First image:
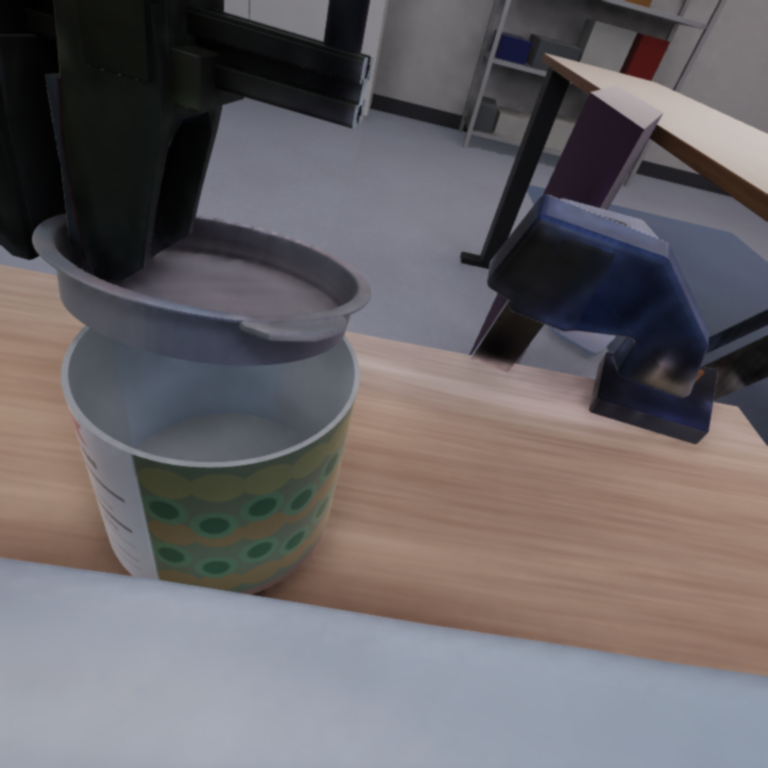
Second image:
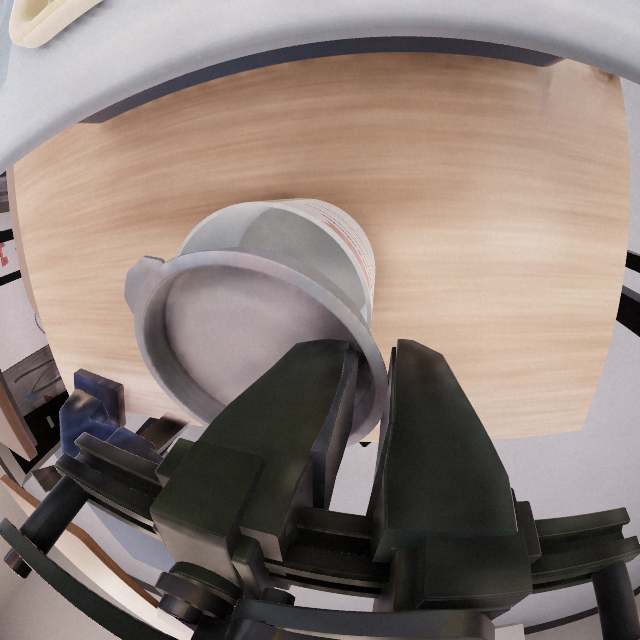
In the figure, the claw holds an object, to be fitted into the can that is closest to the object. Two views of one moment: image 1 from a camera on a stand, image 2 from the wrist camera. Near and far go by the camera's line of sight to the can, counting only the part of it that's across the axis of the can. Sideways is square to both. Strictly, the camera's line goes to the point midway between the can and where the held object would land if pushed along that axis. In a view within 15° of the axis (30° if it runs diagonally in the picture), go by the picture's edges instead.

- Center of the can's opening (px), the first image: (223,357)
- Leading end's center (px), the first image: (216,300)
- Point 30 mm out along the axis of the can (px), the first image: (222,234)
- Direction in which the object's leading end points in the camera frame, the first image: [-0.25, 0.85, 0.46]
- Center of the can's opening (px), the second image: (259,313)
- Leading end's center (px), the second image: (262,352)
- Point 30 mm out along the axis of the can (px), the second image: (210,365)
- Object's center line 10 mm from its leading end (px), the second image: (248,378)
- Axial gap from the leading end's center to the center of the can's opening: 10 mm
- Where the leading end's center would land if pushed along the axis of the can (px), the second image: (274,336)
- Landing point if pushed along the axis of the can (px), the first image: (217,337)

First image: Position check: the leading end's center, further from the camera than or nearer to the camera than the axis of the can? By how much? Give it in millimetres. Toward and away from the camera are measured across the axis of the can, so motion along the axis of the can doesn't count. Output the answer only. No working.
8 mm further

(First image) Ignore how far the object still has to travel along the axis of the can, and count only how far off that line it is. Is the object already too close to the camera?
No

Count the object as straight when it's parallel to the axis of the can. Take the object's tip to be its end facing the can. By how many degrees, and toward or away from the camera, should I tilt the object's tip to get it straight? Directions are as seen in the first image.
11 degrees, away from the camera.

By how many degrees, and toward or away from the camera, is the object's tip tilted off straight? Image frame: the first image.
11 degrees, toward the camera.

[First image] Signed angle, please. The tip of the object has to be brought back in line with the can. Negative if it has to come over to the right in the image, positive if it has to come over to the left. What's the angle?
-6°

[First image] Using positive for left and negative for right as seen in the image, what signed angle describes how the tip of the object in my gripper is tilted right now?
6°
